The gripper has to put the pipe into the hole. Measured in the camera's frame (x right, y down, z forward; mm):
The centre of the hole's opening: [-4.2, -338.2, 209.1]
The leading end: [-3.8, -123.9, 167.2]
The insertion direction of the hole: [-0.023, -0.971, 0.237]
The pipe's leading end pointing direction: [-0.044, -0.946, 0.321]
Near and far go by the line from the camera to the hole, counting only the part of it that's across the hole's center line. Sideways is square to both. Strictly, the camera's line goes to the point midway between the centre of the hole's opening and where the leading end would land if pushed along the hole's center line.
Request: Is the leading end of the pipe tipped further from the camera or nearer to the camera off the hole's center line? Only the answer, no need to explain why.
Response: further
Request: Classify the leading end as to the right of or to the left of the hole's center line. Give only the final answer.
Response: left
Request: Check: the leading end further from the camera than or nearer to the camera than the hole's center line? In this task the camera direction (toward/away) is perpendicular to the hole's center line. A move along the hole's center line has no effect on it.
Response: further
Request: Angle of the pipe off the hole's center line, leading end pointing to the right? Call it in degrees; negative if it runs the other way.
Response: -1
